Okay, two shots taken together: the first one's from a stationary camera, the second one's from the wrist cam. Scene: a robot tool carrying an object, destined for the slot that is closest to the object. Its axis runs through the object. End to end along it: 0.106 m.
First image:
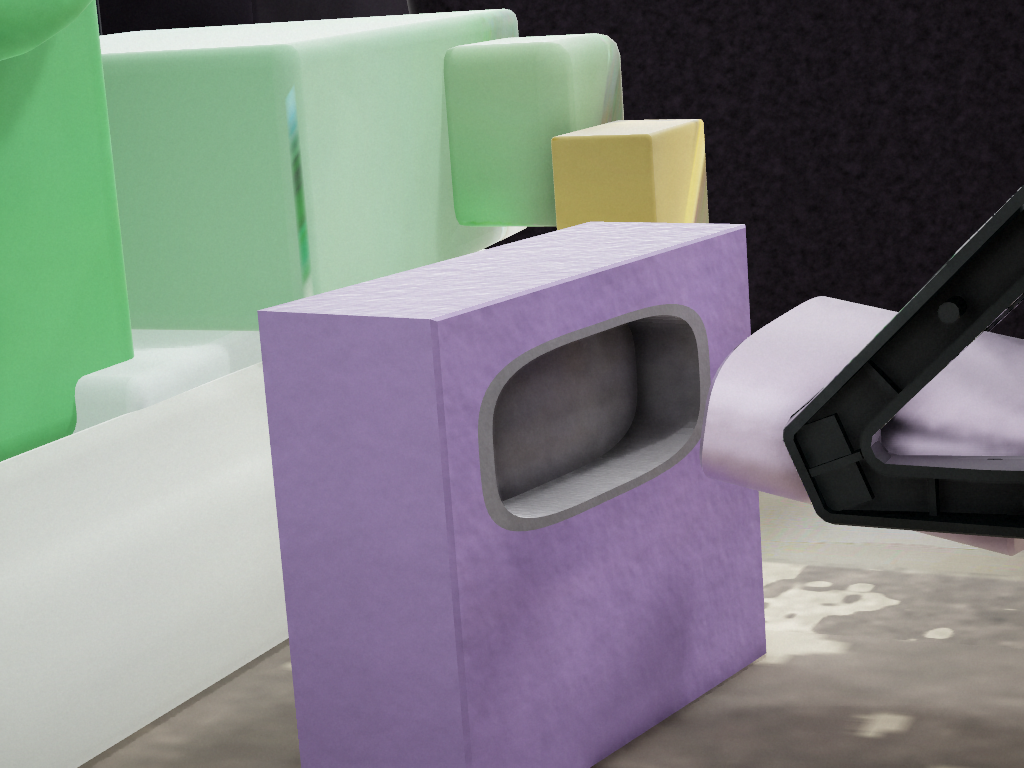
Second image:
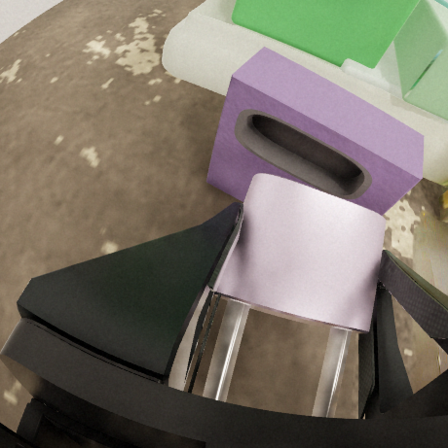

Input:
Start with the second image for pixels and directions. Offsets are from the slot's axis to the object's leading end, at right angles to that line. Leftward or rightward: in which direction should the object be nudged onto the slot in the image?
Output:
Leftward
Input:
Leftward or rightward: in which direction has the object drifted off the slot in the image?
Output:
Rightward
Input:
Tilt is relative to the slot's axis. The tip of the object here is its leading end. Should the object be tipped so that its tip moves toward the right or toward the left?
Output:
Its tip should move toward the right.
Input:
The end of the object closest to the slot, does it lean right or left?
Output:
It leans left.
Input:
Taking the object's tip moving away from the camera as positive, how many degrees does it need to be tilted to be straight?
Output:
13°
